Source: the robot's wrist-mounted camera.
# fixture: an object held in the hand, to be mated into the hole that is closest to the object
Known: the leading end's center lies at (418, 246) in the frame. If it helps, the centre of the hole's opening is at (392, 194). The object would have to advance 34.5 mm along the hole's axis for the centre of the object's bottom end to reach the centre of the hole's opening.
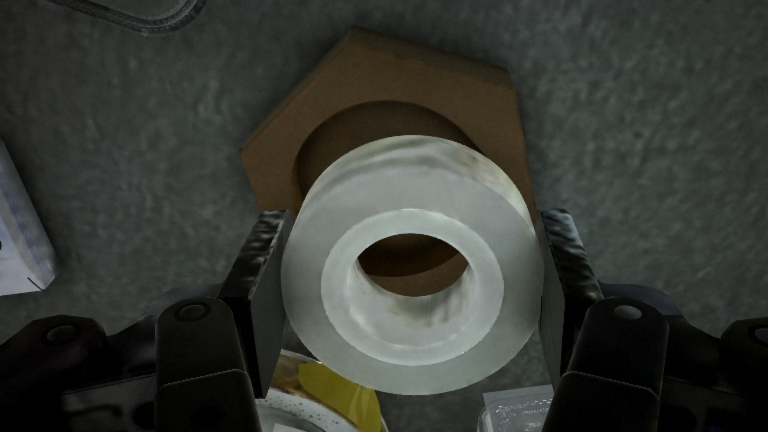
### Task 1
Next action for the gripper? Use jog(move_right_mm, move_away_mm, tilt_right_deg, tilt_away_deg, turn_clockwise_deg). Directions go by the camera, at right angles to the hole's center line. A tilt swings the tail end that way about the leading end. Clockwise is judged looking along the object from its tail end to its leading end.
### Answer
jog(-7.0, 4.3, 1, 3, 0)
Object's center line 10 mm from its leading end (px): (417, 268)
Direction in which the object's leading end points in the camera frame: [0.06, -0.42, 0.90]
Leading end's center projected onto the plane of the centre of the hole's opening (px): (418, 181)
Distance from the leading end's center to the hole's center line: 8.2 mm
